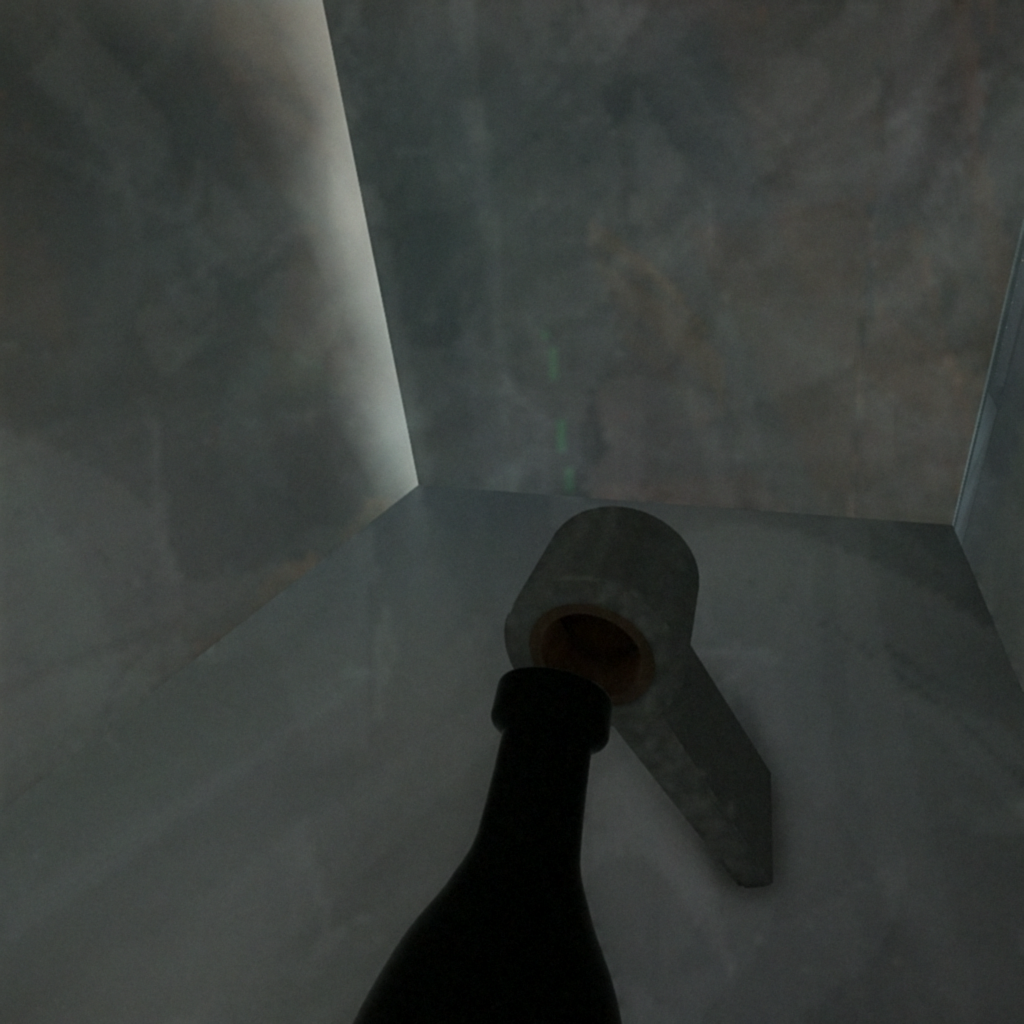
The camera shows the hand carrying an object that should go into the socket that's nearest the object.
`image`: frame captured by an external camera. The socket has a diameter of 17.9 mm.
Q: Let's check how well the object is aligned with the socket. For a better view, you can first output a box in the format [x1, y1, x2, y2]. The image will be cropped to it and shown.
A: [260, 404, 880, 1024]
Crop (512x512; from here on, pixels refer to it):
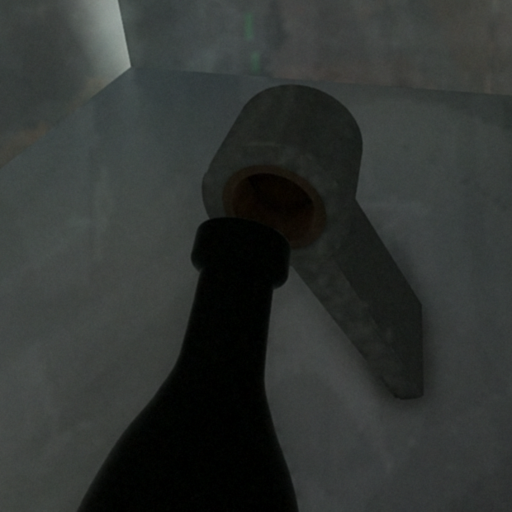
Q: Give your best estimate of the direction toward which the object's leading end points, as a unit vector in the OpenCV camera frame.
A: [0.21, -0.76, 0.61]
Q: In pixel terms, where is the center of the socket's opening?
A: [272, 208]
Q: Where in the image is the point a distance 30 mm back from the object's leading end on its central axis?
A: [208, 435]
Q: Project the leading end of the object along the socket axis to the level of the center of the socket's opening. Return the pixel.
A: [265, 183]
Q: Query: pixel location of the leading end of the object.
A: [244, 235]
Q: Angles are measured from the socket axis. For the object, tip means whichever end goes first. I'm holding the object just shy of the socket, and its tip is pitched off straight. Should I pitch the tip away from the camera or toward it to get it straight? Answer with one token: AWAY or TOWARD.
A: AWAY
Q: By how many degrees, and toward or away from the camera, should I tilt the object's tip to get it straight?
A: 21 degrees, away from the camera.
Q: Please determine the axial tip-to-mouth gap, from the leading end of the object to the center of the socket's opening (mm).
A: 16 mm
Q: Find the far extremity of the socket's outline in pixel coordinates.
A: [261, 237]
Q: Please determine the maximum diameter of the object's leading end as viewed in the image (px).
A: 96 px
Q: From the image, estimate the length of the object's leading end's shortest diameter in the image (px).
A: 38 px
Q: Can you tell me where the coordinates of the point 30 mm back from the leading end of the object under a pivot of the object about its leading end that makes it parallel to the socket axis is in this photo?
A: [178, 397]
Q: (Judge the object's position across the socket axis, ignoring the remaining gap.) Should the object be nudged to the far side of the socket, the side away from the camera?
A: Yes
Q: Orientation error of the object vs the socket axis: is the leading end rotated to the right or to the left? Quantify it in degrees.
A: left, 11°
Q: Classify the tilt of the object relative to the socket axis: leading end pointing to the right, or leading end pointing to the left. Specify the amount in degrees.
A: left, 11°
